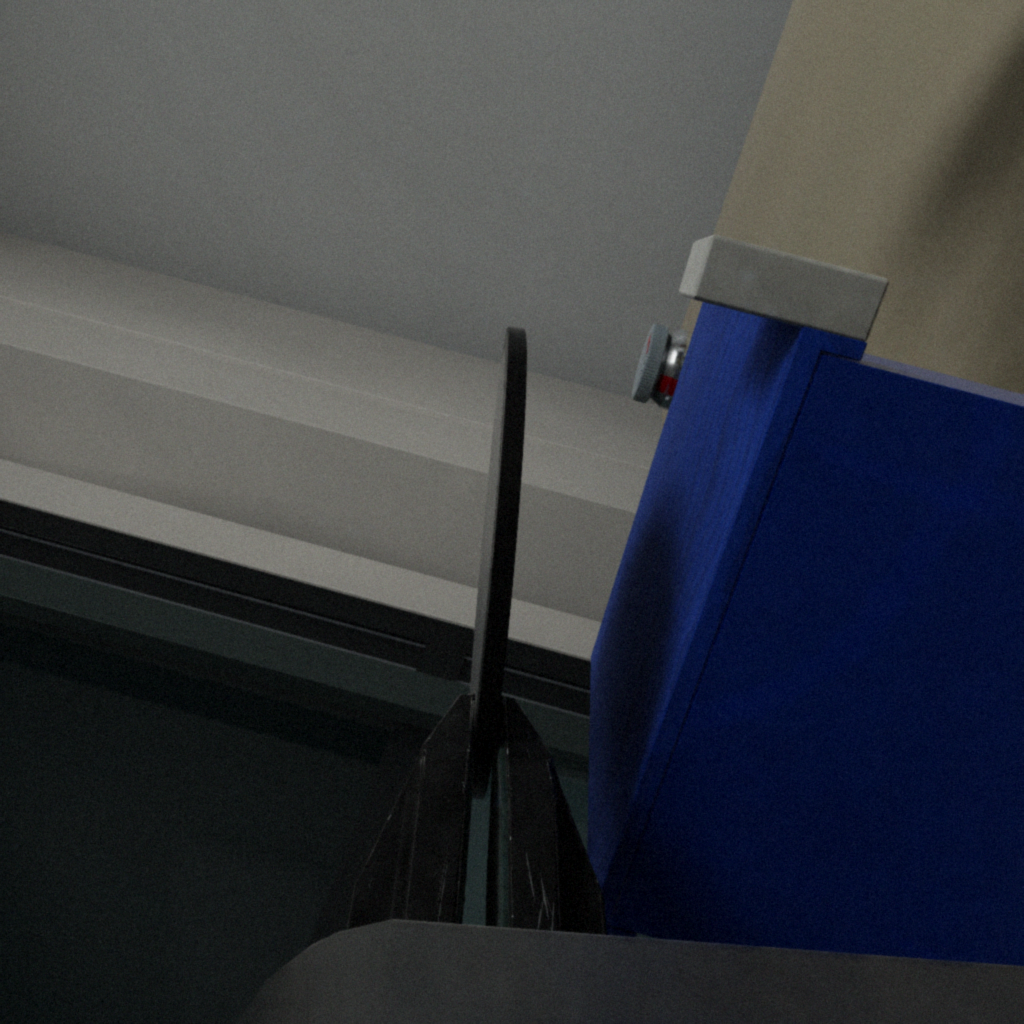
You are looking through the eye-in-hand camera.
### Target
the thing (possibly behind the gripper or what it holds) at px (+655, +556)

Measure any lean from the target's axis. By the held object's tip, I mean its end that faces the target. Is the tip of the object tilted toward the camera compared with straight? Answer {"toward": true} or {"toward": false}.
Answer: {"toward": false}
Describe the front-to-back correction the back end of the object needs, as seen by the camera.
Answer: Leaning away from the camera
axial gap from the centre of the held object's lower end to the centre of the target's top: 37.3 mm
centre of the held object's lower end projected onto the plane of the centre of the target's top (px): [659, 601]
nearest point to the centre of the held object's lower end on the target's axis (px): [514, 518]
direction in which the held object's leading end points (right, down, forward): [0.99, 0.09, 0.05]
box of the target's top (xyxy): [584, 297, 805, 935]
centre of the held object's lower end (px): [501, 559]
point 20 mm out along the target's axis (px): [579, 535]
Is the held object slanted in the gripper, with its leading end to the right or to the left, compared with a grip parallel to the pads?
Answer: right
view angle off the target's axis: 80°
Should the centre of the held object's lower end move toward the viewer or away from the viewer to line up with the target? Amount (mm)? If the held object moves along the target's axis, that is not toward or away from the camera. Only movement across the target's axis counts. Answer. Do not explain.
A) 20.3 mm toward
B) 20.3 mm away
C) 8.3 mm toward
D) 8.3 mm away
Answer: B
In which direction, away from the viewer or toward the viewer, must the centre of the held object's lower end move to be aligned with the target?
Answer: away
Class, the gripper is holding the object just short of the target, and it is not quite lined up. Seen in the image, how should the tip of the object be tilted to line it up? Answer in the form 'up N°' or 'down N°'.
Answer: down 10°
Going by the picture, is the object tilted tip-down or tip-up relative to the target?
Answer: tip-up
